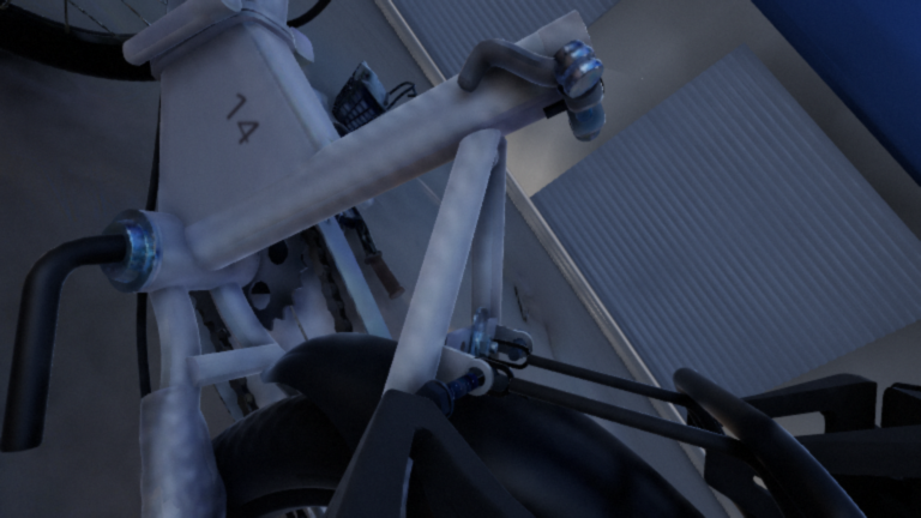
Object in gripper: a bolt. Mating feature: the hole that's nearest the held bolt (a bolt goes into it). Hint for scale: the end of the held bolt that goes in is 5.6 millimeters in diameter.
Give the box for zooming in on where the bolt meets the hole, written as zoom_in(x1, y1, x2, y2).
zoom_in(410, 300, 530, 420)
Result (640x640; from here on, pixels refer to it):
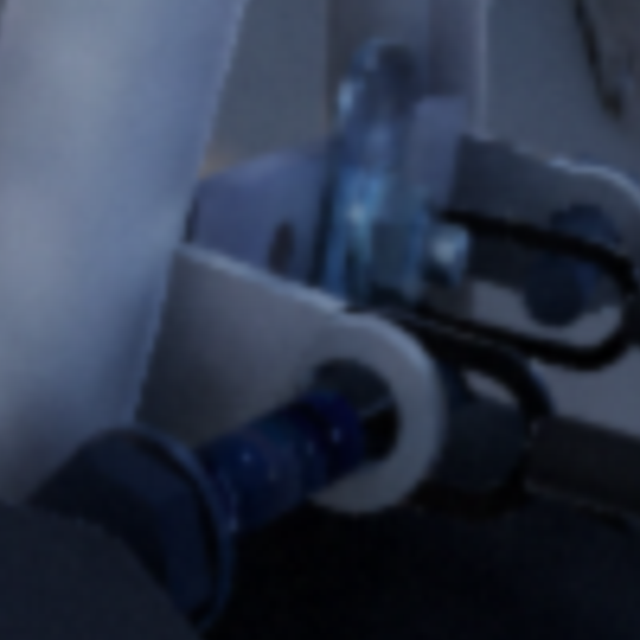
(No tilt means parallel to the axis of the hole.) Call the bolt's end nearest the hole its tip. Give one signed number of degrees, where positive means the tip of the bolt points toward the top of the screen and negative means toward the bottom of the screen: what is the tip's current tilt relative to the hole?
6
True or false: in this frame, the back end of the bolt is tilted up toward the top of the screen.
False
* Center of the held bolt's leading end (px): (327, 433)
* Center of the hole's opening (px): (345, 417)
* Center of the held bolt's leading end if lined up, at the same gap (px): (328, 430)
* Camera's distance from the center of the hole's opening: 14.1 cm
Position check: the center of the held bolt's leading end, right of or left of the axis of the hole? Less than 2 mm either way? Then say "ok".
ok
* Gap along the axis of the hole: 3.4 mm
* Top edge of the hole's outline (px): (345, 360)
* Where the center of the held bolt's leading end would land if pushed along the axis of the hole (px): (344, 420)
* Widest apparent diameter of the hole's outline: 116 px
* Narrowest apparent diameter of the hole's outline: 104 px
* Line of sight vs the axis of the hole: 23°
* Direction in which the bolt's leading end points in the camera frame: [0.60, -0.07, 0.80]
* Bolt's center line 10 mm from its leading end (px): (228, 486)
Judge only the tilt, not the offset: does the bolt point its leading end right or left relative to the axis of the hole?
Right
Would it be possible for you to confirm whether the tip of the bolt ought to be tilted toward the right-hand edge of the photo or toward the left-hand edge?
It ought to be tilted toward the left-hand edge.
